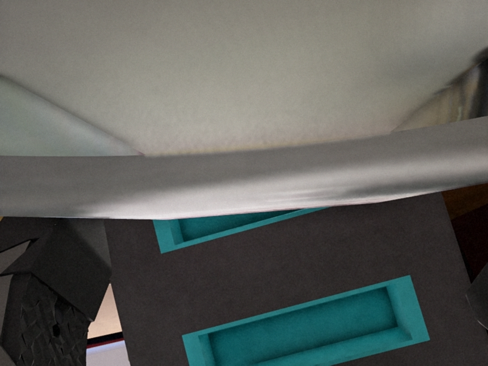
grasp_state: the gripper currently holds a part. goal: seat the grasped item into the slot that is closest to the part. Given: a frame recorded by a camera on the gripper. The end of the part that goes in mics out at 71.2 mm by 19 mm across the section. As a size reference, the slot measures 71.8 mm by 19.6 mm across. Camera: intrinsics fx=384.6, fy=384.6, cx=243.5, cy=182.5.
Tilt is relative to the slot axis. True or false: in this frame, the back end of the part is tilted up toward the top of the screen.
True
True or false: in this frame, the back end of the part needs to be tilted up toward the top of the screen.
False
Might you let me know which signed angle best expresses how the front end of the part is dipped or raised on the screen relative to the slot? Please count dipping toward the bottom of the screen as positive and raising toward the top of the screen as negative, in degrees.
+2°
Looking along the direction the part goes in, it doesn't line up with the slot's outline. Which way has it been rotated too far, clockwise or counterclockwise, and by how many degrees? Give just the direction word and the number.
clockwise 11
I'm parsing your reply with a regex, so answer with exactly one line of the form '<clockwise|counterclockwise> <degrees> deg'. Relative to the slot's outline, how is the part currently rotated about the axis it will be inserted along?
clockwise 11 deg
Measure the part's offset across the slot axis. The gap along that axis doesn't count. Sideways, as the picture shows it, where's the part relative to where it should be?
Too far right
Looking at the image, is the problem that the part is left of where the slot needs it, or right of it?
It's right of it.
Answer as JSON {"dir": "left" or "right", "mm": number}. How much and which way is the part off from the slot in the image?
{"dir": "right", "mm": 2.1}
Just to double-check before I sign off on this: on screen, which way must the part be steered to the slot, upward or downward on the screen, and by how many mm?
Downward, 2.8 mm
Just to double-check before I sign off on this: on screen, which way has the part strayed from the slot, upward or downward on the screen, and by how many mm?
Upward, 2.8 mm
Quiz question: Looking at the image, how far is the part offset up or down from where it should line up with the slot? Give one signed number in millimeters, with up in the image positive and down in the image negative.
+2.8 mm
